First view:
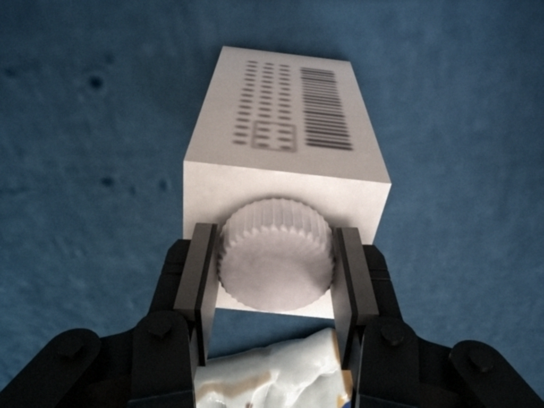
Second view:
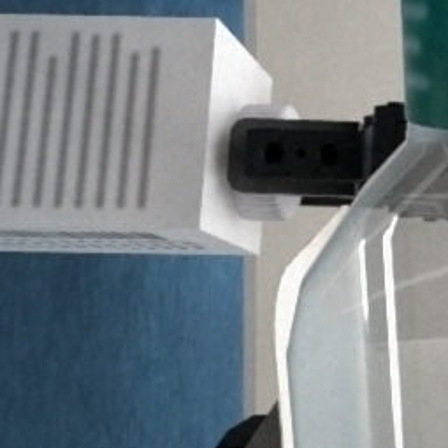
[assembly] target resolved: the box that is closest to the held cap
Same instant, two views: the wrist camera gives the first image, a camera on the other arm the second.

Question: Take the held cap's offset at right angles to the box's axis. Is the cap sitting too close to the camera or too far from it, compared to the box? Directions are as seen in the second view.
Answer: Too close

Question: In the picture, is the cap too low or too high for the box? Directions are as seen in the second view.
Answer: It's too low in the picture.

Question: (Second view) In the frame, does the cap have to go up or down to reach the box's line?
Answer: It has to go up in the frame.
